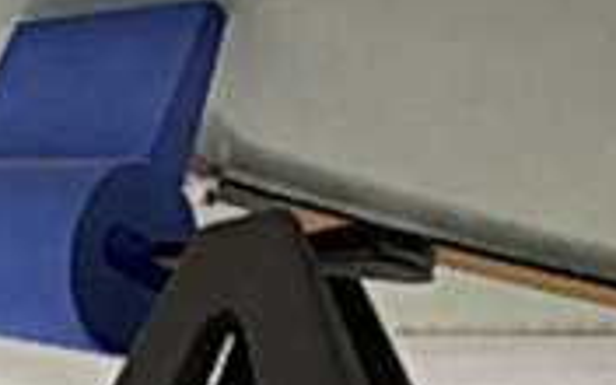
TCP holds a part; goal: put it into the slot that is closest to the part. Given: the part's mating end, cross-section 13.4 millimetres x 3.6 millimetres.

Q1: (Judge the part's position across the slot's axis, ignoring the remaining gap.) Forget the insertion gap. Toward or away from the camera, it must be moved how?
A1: Toward the camera

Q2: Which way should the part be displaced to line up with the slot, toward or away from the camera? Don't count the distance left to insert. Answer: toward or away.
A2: toward

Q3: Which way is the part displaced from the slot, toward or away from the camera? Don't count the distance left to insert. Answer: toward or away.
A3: away

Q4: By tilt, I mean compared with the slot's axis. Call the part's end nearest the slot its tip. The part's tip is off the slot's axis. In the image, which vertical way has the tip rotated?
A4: Down

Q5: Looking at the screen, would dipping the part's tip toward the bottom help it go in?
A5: No

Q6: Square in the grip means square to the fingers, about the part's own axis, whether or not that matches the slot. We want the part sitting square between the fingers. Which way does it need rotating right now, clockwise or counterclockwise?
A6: It needs rotating clockwise, by 8°.

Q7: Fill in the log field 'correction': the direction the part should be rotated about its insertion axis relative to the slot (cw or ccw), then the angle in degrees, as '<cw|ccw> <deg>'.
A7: cw 7

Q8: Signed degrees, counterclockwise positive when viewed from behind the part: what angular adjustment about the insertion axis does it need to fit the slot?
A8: -7

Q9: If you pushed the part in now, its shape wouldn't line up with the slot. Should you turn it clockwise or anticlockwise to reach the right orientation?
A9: Turn it clockwise.
